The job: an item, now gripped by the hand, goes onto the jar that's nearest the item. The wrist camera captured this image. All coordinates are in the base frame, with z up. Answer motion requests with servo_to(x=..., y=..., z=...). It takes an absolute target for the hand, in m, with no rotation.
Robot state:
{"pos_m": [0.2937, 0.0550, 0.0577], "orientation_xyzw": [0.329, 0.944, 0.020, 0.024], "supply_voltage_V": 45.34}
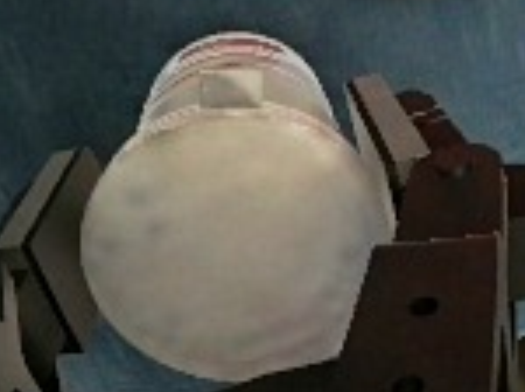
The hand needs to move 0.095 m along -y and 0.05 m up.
servo_to(x=0.2937, y=-0.0400, z=0.1077)
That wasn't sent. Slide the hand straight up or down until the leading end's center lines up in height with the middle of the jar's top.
servo_to(x=0.2937, y=0.0550, z=0.0338)
